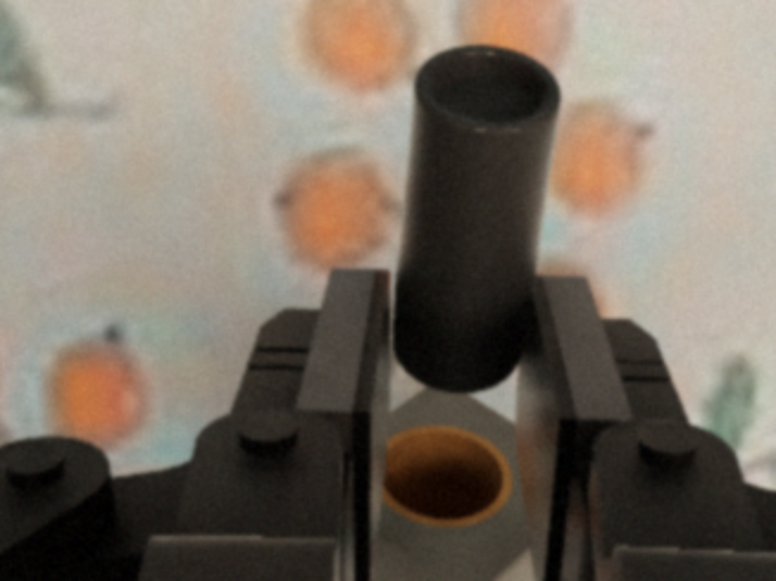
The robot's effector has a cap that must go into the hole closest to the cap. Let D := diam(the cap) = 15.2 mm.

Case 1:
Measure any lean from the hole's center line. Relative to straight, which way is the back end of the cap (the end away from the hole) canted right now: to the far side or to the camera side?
Camera side

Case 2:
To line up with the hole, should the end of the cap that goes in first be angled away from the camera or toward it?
toward

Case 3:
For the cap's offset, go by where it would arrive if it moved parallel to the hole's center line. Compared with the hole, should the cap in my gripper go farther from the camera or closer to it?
It should go farther from the camera.

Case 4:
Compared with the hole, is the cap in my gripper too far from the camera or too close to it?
It's too close to the camera.
